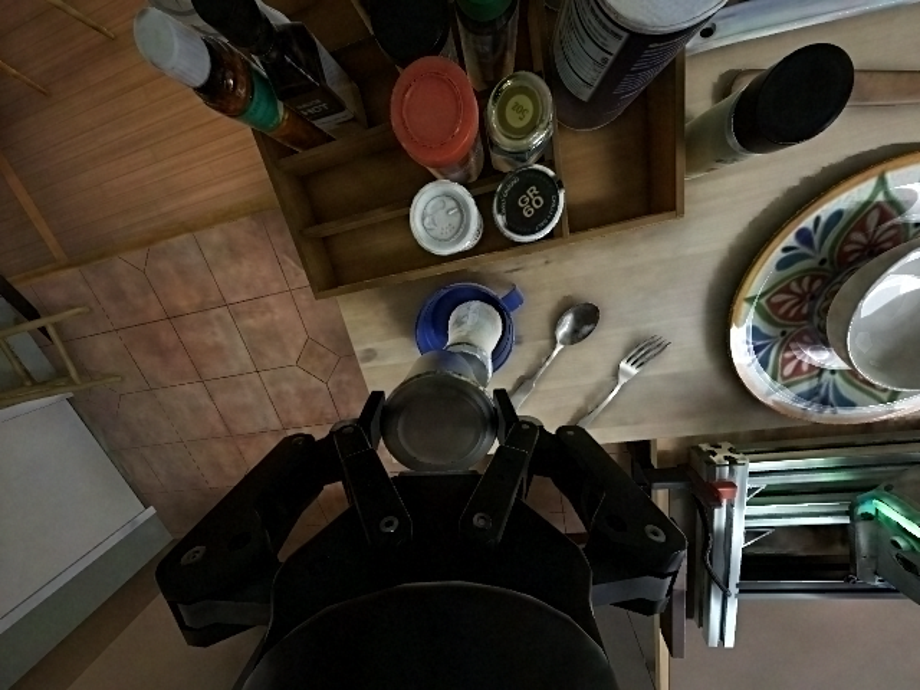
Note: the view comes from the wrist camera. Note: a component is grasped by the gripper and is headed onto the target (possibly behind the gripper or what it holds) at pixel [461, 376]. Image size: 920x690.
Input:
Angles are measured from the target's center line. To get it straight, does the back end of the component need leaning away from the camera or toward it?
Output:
Away from the camera
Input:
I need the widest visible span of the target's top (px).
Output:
56
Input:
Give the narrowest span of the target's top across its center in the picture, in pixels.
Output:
50
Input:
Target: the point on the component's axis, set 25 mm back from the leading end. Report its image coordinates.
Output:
(440, 396)
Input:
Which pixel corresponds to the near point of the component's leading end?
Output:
(450, 350)
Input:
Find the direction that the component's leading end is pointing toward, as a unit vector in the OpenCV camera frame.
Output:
[-0.05, -0.30, 0.95]
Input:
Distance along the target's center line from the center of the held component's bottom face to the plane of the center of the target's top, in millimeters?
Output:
10.7 mm
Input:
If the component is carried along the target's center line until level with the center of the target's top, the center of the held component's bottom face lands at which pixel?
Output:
(443, 374)
